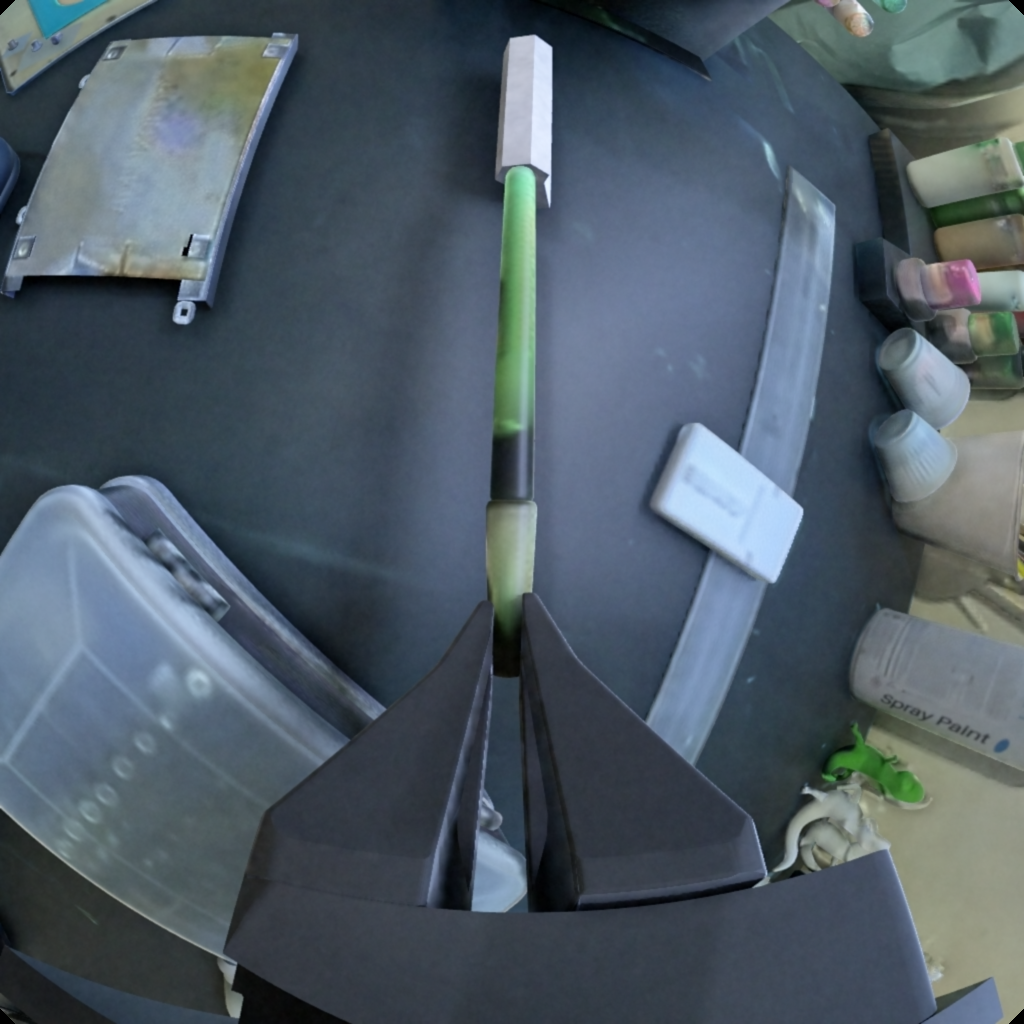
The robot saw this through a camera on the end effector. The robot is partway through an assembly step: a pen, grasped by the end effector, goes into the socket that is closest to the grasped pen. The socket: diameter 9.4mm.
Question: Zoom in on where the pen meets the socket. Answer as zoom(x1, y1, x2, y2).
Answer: zoom(420, 90, 590, 260)
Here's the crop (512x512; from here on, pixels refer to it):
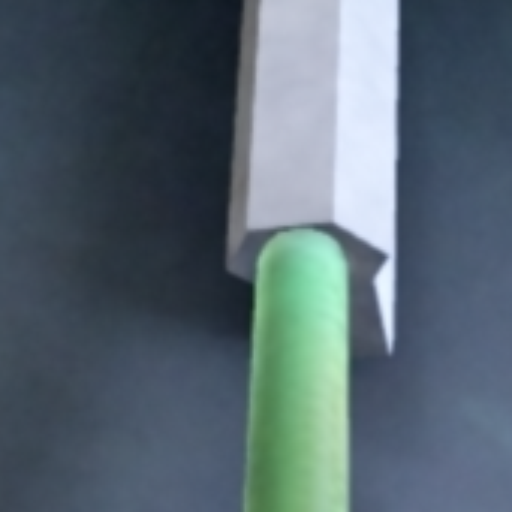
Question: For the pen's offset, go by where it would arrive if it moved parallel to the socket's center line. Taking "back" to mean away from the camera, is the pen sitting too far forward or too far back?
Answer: too far forward
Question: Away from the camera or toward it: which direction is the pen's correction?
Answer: Away from the camera.
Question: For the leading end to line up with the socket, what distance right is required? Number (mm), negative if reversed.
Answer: 1
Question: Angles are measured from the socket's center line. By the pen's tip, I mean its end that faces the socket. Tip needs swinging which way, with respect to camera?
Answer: Toward the camera.
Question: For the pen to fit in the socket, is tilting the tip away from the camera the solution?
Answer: No
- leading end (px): (303, 247)
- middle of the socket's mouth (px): (308, 262)
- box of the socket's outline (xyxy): [260, 238, 356, 285]
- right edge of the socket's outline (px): (356, 264)
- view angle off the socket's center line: 57°
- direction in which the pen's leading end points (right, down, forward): [0.03, -1.00, 0.01]
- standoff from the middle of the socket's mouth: 4 mm
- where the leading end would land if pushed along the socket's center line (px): (304, 217)
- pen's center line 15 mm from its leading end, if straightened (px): (297, 381)
